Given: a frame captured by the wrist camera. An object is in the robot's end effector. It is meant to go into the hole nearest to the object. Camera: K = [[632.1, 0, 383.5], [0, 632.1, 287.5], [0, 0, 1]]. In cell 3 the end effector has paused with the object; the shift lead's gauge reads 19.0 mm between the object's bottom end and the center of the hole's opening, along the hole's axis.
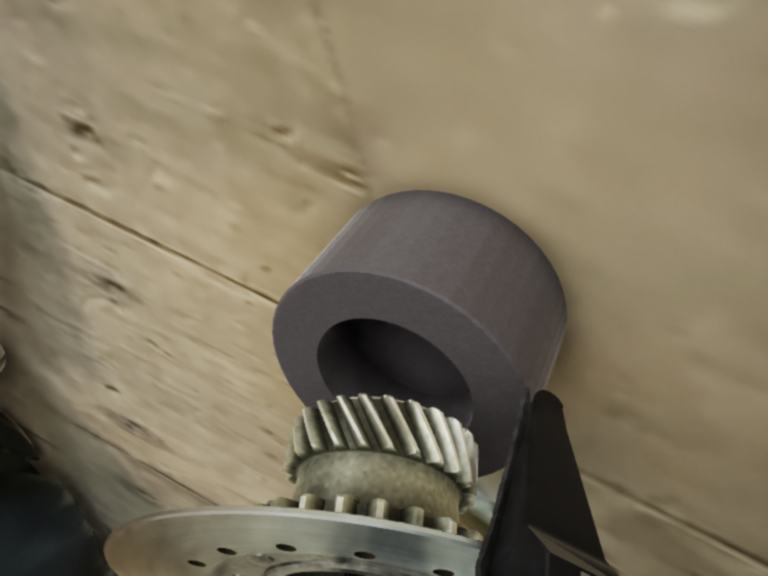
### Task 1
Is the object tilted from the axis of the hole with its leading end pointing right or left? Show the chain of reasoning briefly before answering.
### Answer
Leading end at [385, 435]
30 mm back along its center line: [367, 556]
If it were straight, that would be at [329, 535]
The difference has a component of 44.0 px right
At about 4.49 px/mm, that's 44.0 / 4.49 = 9.8 mm
Its back end leans asin(9.8 / 30) = 19° that way, so its leading end points left
=> Left
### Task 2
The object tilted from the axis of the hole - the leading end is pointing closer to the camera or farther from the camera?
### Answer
Closer
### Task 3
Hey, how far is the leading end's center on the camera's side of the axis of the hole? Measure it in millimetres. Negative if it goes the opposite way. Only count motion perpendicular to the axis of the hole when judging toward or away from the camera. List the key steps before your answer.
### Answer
Leading end at [385, 435], hole at [391, 385]
Gap along the axis ≈ 19.0 mm
Pushed straight in, it lands at [414, 385]
Its miss has a component of 12.0 px closer to the camera
Scale that way ≈ 2.19 px/mm
Offset = 12.0 / 2.19 = 5.5 mm
=> +5.5
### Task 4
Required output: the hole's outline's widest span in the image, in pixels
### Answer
171
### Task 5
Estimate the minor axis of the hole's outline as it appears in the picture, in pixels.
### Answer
104
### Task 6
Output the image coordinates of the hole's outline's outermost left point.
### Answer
[319, 342]
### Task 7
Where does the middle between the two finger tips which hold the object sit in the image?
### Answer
[469, 428]
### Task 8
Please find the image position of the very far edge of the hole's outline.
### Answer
[368, 427]
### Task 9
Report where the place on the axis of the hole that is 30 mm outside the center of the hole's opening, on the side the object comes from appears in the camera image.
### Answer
[342, 467]
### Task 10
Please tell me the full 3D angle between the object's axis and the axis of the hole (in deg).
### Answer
20
